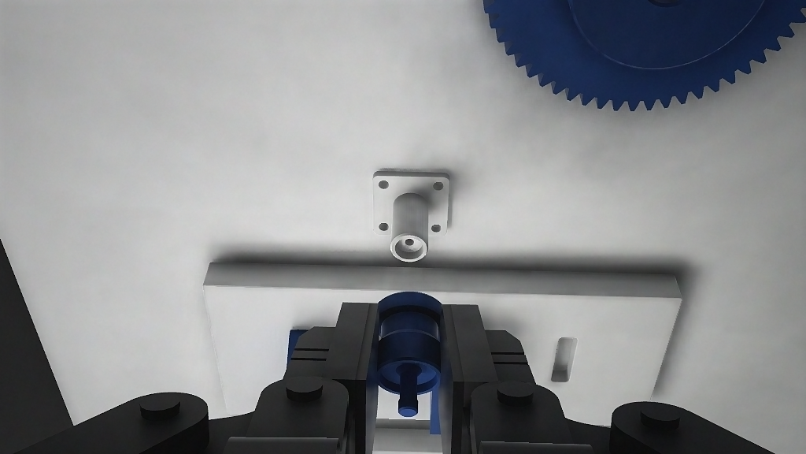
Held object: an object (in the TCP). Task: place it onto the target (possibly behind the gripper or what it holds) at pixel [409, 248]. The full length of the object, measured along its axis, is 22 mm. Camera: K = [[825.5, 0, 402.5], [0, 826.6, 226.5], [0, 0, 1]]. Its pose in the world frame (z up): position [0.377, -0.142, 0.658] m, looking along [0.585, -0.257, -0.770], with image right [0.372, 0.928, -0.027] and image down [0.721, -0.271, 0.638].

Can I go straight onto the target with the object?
Not yet. Swing the object's back end 9° to the near side, pivoting on its leading end. Then slide it straight on.

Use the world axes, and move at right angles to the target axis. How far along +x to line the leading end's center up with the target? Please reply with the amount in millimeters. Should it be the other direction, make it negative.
-0.2

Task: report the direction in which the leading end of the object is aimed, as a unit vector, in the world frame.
[-0.14, 0.05, -0.99]

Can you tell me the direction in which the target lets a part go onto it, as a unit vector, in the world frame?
[0.00, 0.00, -1.00]

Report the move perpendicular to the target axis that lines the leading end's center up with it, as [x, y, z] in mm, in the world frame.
[-0.2, -0.5, 0.0]

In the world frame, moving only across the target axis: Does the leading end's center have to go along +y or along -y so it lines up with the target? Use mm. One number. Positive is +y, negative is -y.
-0.5
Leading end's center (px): [409, 312]
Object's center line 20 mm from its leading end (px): [408, 401]
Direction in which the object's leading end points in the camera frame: [0.02, -0.75, 0.66]
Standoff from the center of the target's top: 19.2 mm
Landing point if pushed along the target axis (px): [411, 248]
